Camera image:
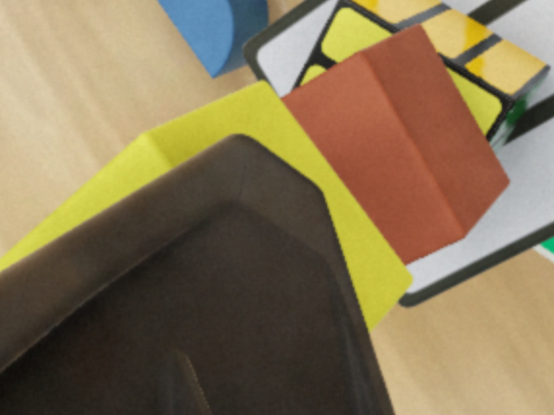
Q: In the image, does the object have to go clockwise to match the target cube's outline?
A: Yes.
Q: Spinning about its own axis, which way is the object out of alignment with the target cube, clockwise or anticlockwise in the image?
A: It's out anticlockwise.
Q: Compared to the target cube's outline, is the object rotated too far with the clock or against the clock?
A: against
